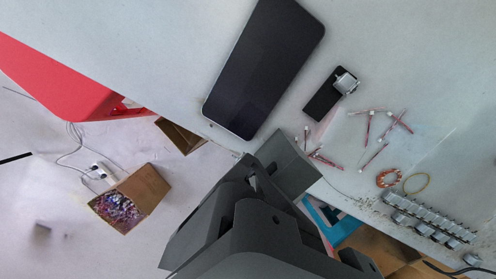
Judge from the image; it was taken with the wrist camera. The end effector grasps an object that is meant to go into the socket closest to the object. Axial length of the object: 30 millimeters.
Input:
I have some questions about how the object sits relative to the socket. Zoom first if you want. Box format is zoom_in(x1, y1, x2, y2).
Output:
zoom_in(220, 130, 320, 230)
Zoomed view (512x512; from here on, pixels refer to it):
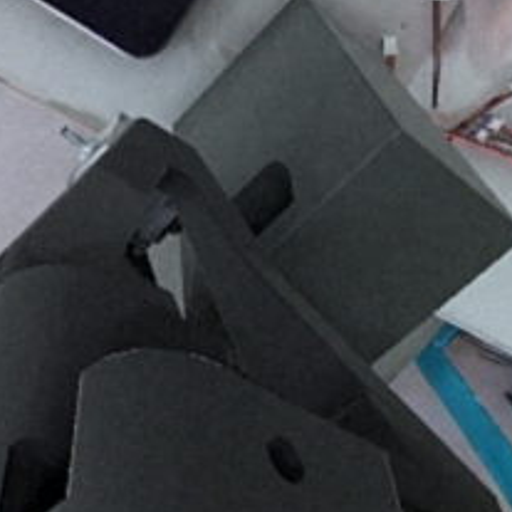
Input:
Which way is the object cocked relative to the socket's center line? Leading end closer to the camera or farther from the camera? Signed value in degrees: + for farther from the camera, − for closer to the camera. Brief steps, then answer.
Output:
If it were straight, the object would be seen about 67° from end-on
It's seen about 73° from end-on
Its back end leans 73 - 67 = 6° farther from the camera, so its leading end points closer to the camera
Final answer: -6
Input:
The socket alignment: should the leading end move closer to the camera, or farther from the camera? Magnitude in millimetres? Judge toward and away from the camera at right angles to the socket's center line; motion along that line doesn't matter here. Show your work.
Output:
Leading end at (185, 218), socket at (251, 209)
Gap along the axis ≈ 10.2 mm
Pushed straight in, it lands at (223, 247)
Its miss has a component of 0.7 px farther from the camera
Scale that way ≈ 2.27 px/mm
Offset = 0.7 / 2.27 = 0.3 mm
Final answer: closer, 0.3 mm
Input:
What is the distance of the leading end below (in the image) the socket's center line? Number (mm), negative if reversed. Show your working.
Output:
Leading end at (185, 218), socket at (251, 209)
Gap along the axis ≈ 10.2 mm
Pushed straight in, it lands at (223, 247)
Its miss has a component of 46.8 px down in the image
Scale that way ≈ 5.01 px/mm
Offset = 46.8 / 5.01 = 9.3 mm
Final answer: 9.3
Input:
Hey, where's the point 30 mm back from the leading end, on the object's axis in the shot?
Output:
(63, 130)
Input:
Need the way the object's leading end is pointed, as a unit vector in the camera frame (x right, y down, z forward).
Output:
[0.79, 0.60, 0.12]
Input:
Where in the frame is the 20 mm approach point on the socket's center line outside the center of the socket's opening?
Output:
(176, 152)
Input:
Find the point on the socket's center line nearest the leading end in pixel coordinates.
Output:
(213, 180)
